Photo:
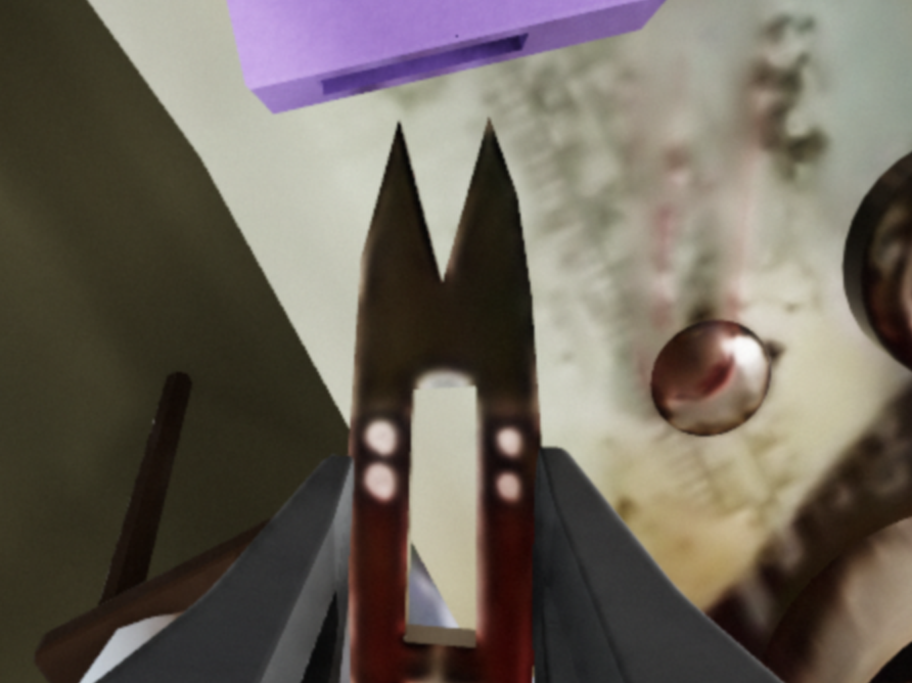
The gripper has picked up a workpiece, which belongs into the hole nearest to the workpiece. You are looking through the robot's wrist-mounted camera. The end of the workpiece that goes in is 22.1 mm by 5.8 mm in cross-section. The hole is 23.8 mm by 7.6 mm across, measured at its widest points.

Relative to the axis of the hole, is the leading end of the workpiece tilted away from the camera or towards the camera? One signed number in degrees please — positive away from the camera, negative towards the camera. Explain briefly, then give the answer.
If it were straight, the workpiece would be seen about 81° from end-on
It's seen about 79° from end-on
Its back end leans 81 - 79 = 2° towards the camera, so its leading end points away from the camera
Answer: 2
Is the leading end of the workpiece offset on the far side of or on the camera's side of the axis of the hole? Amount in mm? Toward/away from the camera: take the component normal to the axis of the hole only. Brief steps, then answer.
Leading end at [445, 119], hole at [423, 64]
Gap along the axis ≈ 4.7 mm
Pushed straight in, it lands at [437, 84]
Its miss has a component of 21.9 px away from the camera
Scale that way ≈ 1.8 px/mm
Offset = 21.9 / 1.8 = 12.2 mm
Answer: far side, 12.2 mm
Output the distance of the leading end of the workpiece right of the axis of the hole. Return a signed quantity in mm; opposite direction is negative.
1.0
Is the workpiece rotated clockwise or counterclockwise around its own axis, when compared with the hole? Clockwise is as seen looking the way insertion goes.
counterclockwise
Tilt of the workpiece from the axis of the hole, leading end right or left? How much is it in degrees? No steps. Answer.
right, 14°
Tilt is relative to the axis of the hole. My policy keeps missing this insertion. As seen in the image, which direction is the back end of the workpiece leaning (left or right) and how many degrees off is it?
Left, 14 degrees
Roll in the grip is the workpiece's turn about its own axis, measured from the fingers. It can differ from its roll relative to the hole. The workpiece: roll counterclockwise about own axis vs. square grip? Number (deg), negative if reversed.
2
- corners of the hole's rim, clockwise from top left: [316, 81], [528, 32], [521, 49], [324, 95]
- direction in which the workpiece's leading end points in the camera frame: [0.01, -0.99, 0.12]
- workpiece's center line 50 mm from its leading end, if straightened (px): [541, 516]
